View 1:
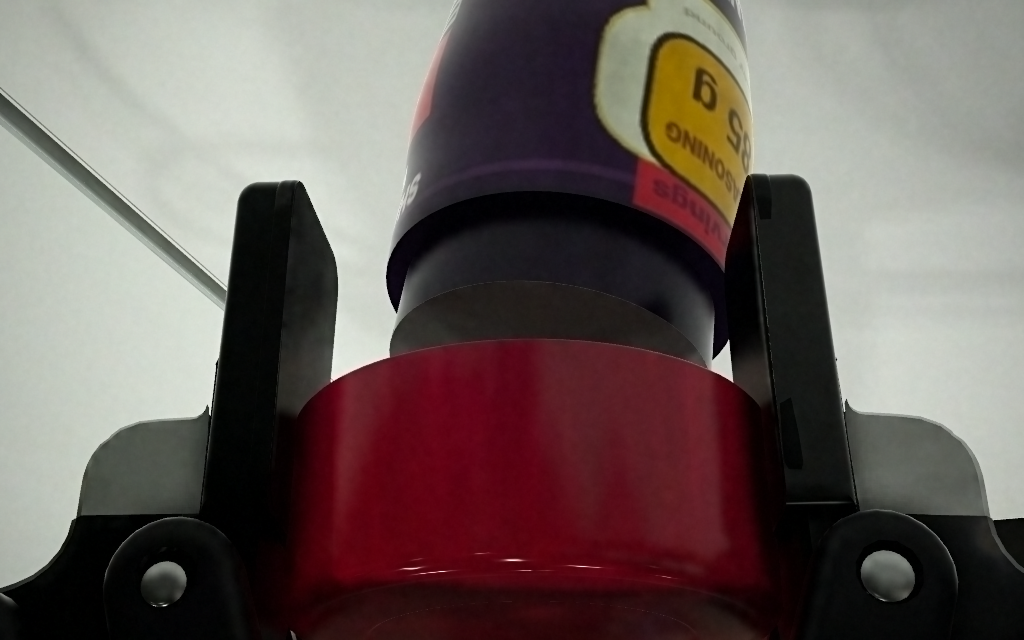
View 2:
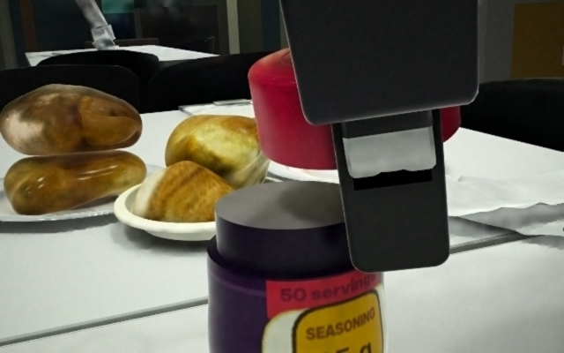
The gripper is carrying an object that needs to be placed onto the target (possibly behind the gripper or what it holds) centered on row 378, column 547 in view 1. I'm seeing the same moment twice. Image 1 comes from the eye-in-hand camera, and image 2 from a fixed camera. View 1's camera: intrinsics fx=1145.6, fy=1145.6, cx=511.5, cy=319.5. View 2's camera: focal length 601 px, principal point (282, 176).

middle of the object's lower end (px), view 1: (530, 442)
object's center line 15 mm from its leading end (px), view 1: (531, 579)
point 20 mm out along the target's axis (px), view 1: (527, 518)
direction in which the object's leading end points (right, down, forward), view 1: [0.00, -0.88, 0.47]
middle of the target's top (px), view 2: (292, 201)
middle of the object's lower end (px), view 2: (357, 131)
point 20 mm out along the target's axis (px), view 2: (290, 128)
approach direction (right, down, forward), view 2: [0.04, 0.96, 0.26]
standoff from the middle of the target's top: 19.0 mm
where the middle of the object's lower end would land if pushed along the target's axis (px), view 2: (358, 202)
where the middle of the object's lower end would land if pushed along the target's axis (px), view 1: (551, 300)
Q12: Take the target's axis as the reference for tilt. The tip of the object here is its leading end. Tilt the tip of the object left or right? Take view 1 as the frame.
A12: Right
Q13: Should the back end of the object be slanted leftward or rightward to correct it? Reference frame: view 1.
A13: It should be slanted leftward.
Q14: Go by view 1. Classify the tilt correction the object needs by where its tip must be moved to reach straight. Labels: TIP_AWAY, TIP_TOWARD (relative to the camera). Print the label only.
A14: TIP_AWAY
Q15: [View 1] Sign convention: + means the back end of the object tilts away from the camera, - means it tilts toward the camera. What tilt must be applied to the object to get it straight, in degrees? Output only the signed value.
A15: -6
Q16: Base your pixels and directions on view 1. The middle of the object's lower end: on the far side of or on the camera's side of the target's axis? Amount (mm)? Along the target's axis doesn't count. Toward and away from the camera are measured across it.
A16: 17.4 mm to the camera's side
